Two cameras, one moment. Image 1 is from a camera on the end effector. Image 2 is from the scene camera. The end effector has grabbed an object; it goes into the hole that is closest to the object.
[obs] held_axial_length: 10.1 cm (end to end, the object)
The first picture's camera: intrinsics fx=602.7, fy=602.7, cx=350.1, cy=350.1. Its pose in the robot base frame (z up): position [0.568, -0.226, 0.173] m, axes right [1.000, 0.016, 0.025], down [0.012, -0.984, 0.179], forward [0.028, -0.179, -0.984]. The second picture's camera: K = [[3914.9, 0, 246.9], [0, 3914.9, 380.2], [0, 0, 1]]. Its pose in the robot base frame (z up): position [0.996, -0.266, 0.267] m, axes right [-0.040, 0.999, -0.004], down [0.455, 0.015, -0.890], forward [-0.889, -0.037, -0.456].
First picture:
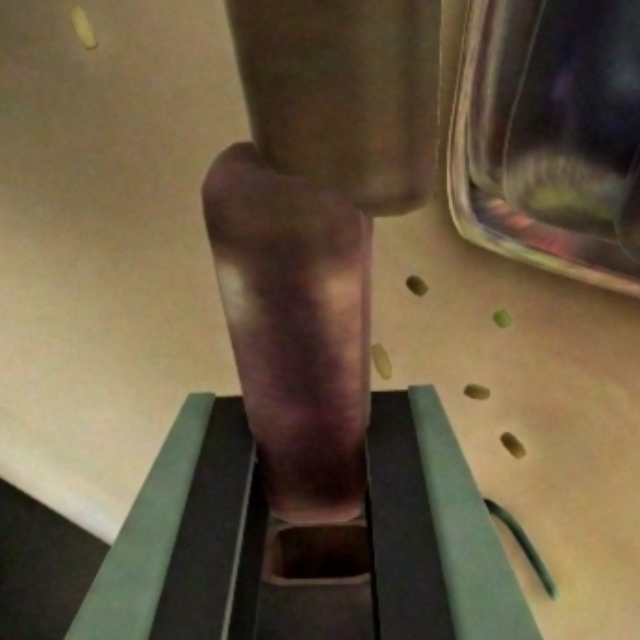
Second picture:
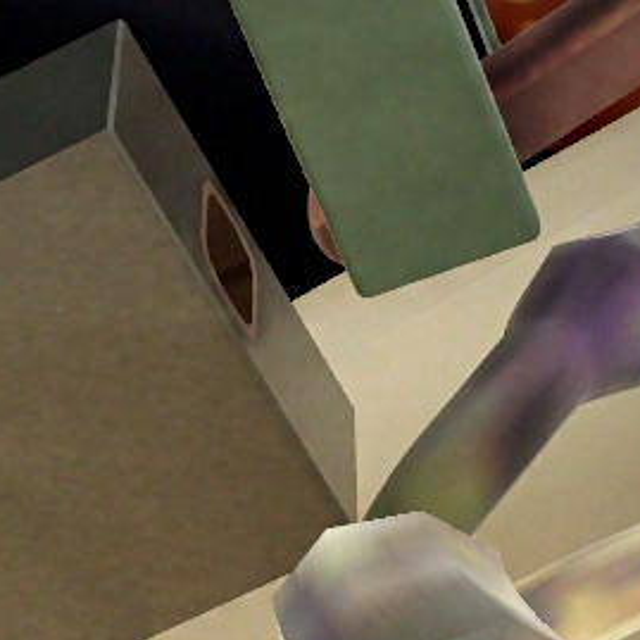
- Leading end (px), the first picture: (321, 506)
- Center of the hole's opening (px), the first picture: (323, 551)
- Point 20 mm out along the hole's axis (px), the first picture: (320, 485)
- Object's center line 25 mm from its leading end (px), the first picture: (313, 427)
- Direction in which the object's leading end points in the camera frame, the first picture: [0.02, 0.69, 0.73]
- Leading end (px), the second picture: (319, 232)
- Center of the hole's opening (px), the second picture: (229, 258)
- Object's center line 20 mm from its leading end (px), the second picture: (454, 141)
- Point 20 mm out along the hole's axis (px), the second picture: (375, 187)
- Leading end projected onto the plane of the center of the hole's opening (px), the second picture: (238, 272)
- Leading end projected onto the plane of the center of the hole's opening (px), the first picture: (323, 541)
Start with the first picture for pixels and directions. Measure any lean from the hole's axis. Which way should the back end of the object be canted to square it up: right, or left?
It should be canted right.
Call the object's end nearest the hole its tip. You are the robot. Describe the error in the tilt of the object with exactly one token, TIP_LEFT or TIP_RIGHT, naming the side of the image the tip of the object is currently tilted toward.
TIP_RIGHT
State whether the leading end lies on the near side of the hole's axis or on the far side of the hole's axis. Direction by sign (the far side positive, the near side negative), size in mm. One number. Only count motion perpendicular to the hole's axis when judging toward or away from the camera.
2.1
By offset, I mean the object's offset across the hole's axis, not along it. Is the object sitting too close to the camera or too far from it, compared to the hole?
Too far
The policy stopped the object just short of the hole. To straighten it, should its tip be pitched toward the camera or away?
Its tip should be pitched toward the camera.
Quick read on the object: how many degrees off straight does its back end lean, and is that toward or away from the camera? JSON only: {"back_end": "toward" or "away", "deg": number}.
{"back_end": "toward", "deg": 7.9}
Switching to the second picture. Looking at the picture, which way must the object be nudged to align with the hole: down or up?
Up
